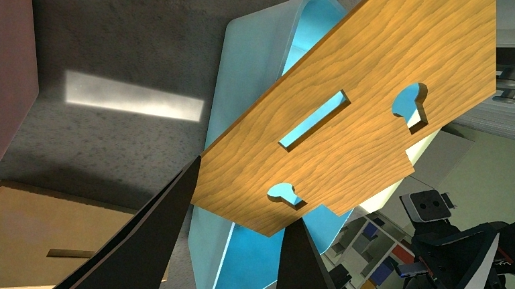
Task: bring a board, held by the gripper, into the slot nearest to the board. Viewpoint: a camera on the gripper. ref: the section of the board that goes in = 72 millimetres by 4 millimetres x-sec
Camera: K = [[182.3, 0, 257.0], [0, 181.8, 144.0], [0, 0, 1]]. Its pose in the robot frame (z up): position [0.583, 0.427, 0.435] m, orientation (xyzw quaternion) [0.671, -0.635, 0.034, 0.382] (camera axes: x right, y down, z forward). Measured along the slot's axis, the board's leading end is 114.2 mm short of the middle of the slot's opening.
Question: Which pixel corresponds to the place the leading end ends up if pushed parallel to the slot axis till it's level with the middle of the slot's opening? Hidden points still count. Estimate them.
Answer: (106, 258)

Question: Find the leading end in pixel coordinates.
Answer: (226, 216)

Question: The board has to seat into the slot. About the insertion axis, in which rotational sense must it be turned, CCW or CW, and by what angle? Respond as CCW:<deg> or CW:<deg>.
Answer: CCW:12

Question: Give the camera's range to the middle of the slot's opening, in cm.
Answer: 20.0 cm

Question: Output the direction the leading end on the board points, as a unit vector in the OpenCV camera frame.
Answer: [-0.73, 0.63, 0.29]

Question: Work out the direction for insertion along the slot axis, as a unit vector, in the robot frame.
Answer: [-0.67, 0.56, -0.49]

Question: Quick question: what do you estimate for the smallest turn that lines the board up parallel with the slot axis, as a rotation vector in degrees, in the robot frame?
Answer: [-5, -12, -7]

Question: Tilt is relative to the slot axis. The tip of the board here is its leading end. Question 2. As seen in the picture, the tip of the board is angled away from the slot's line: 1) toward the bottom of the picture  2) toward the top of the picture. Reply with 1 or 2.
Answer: 1

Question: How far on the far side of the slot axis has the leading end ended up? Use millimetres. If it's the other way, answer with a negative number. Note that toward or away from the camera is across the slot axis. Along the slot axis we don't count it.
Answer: -3

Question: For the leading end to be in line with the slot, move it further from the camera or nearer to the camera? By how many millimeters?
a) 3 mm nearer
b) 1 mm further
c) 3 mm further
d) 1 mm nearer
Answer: c

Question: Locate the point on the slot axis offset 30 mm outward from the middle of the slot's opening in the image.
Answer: (135, 247)

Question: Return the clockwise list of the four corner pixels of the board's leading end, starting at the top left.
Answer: (167, 186), (267, 232), (268, 238), (165, 192)

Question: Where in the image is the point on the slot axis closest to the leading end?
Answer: (229, 213)

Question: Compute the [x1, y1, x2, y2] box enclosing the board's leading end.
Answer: [165, 186, 268, 238]

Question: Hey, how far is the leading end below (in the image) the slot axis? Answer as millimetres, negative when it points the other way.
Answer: 1

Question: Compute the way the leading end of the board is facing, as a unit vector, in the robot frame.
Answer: [-0.81, 0.50, -0.29]

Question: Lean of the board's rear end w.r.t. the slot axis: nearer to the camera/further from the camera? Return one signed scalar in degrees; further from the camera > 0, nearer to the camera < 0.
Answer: -3

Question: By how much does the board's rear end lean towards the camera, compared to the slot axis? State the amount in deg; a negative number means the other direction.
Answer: 3

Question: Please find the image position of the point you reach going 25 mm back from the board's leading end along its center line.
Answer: (260, 191)

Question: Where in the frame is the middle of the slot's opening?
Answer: (110, 255)

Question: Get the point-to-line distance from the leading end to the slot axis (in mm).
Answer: 3
